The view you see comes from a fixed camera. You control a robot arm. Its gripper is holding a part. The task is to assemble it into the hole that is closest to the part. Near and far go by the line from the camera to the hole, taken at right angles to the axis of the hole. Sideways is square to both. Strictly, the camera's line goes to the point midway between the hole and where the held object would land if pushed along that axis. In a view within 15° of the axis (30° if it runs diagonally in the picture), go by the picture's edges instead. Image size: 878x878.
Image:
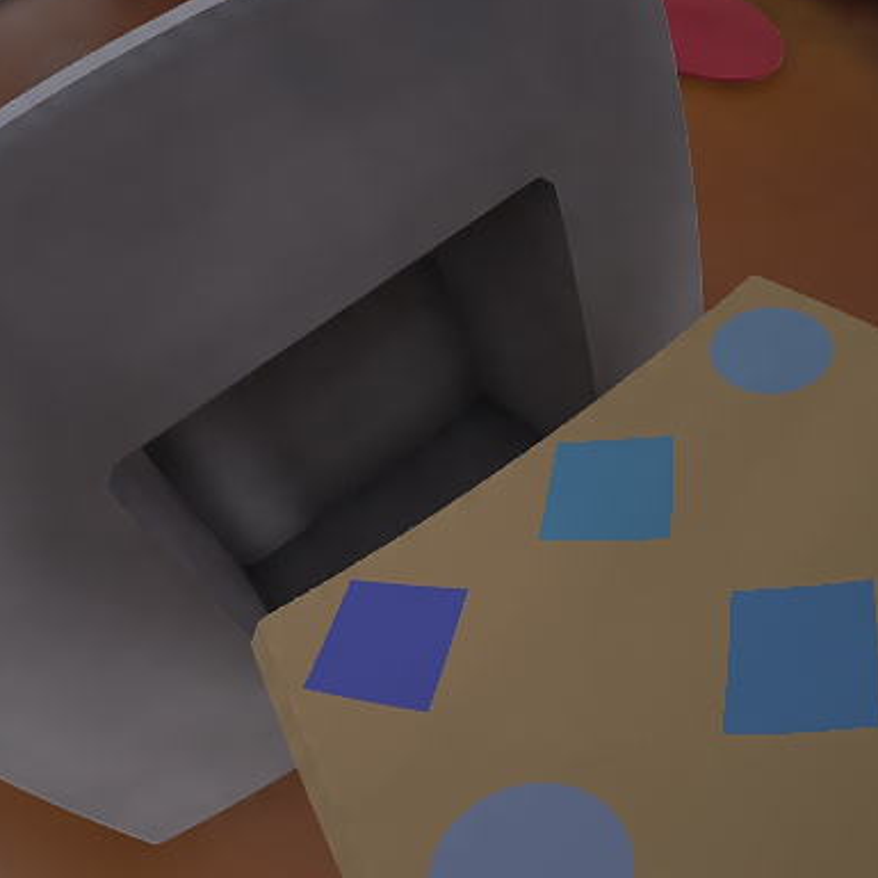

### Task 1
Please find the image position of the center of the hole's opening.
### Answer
(429, 488)

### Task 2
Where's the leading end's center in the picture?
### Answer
(582, 602)

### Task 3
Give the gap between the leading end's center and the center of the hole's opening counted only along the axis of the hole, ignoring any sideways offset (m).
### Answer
0.021 m

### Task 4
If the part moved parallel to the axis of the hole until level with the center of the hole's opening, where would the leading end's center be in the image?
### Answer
(464, 497)

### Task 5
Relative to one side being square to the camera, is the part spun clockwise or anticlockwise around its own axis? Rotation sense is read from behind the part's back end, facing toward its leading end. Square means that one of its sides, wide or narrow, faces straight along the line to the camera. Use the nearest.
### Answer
clockwise

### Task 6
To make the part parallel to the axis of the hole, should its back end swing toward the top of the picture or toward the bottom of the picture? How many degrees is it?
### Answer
up, 5 degrees

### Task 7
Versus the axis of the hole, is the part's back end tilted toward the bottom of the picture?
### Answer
yes

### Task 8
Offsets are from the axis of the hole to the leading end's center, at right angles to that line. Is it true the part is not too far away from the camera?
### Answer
No

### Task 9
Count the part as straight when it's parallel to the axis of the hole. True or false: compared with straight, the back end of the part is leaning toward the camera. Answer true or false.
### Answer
true

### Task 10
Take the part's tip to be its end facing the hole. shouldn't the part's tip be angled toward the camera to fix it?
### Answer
yes
